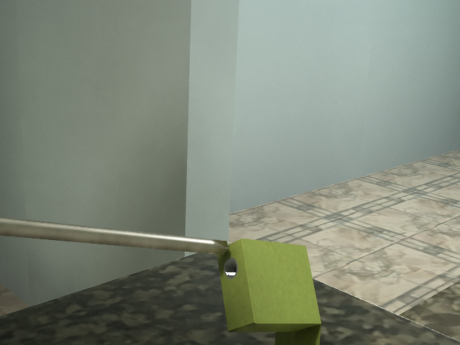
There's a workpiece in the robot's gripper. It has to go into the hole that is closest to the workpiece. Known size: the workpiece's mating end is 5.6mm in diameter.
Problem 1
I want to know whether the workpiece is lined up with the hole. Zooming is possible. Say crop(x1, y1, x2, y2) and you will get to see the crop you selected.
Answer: crop(150, 180, 260, 290)
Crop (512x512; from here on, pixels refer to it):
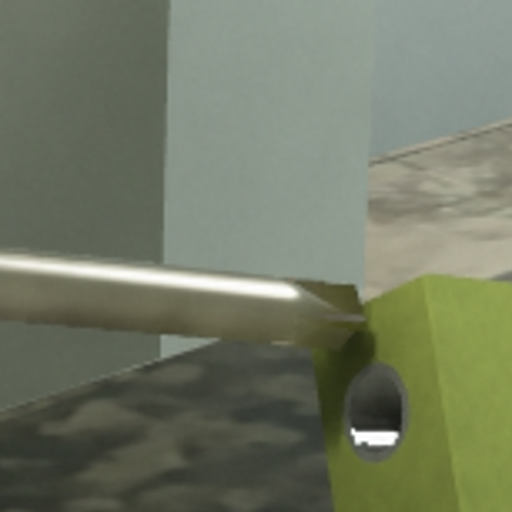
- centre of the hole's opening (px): (376, 412)
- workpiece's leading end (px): (357, 317)
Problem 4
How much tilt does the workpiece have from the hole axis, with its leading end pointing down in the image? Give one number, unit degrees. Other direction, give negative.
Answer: 0
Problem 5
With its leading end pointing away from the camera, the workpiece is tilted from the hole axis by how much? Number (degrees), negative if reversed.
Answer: 1
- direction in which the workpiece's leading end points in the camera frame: [0.74, 0.15, 0.66]
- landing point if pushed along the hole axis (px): (364, 318)
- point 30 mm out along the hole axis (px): (89, 391)
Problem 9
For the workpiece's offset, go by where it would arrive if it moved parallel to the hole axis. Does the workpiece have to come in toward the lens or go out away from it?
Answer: in
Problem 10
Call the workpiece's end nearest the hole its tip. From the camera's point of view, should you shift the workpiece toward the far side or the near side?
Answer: The near side
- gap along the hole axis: 0.8 mm
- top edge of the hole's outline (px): (379, 372)
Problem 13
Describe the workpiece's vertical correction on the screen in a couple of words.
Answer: Move it down
